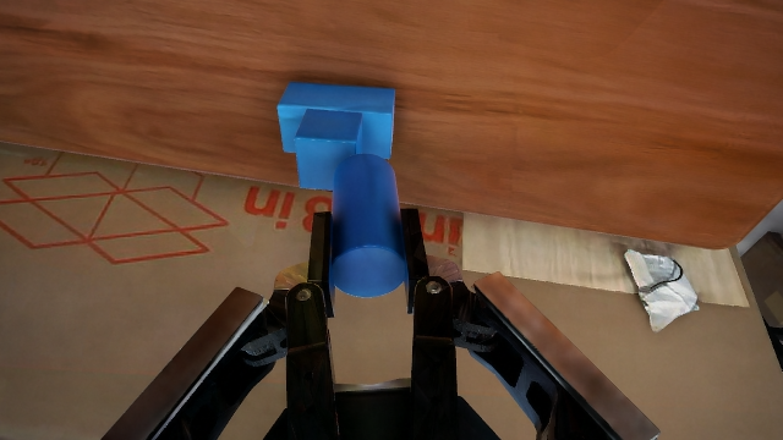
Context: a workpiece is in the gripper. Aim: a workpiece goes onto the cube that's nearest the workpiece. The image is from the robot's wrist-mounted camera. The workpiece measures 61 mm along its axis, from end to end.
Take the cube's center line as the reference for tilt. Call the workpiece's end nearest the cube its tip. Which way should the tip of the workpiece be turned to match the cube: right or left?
Right
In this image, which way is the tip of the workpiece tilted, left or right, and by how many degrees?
Left, 7 degrees
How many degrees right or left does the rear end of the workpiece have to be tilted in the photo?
7° left.
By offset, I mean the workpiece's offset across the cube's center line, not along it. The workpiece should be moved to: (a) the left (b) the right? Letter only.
a
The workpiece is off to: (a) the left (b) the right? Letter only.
b
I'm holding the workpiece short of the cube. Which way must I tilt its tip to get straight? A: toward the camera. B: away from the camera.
A
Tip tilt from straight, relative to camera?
3° away from the camera.
